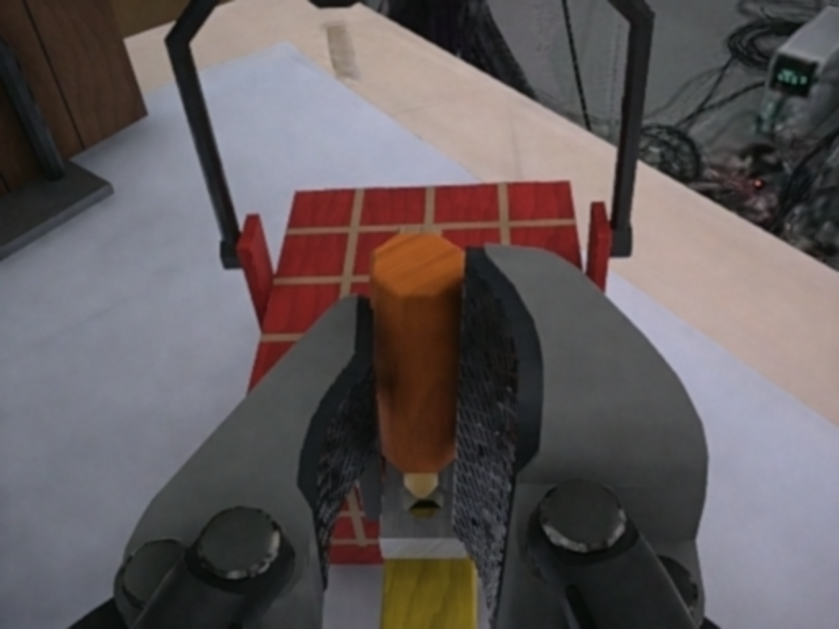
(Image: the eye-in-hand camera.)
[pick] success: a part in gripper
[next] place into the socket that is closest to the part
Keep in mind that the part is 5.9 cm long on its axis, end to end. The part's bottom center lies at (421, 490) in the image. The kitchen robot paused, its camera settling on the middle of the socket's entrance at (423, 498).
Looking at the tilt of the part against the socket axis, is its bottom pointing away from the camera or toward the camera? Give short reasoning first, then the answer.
If it were straight, the part would be seen about 34° from end-on
It's seen about 31° from end-on
Its top leans 34 - 31 = 3° toward the camera, so its bottom points away from the camera
So: Away

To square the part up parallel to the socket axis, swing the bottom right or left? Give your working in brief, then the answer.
Bottom at (421, 490)
50 mm back along its center line: (418, 305)
If it were straight, that would be at (396, 293)
The difference has a component of 19.6 px right
At about 6.92 px/mm, that's 19.6 / 6.92 = 2.8 mm
Its top leans asin(2.8 / 50) = 3° that way, so its bottom points left
So: Right

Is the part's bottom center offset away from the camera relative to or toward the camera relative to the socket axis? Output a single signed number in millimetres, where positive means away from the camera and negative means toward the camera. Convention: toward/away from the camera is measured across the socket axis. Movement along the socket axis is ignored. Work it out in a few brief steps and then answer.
Bottom at (421, 490), socket at (423, 498)
Gap along the axis ≈ 6.8 mm
Pushed straight in, it lands at (423, 510)
Its miss has a component of 12.3 px toward the camera
Scale that way ≈ 4.42 px/mm
Offset = 12.3 / 4.42 = 2.8 mm
So: -2.8

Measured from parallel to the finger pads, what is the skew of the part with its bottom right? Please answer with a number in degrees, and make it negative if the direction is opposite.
0
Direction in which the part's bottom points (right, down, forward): [0.01, 0.68, 0.73]
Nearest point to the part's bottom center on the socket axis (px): (420, 478)
